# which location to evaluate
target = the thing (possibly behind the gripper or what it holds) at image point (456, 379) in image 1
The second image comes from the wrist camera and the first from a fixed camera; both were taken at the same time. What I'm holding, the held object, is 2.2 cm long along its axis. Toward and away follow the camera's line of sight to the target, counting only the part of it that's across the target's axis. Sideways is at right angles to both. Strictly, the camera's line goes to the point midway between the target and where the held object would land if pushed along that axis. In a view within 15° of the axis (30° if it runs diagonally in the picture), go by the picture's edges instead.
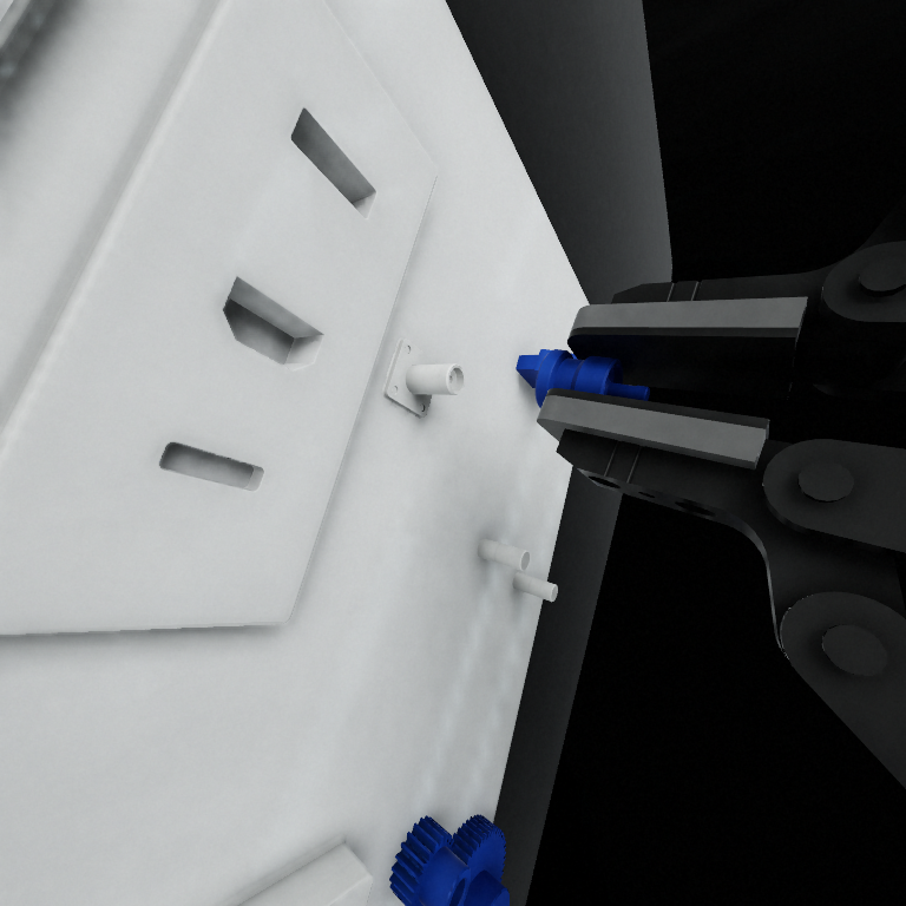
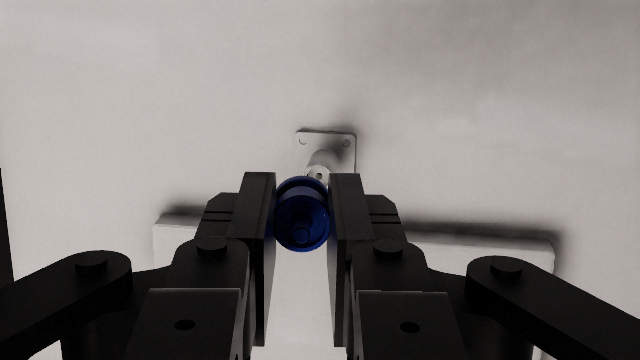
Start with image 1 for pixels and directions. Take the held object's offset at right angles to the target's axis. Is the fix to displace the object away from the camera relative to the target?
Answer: No
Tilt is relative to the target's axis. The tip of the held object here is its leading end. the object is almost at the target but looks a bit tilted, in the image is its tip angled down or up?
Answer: its tip is angled up.
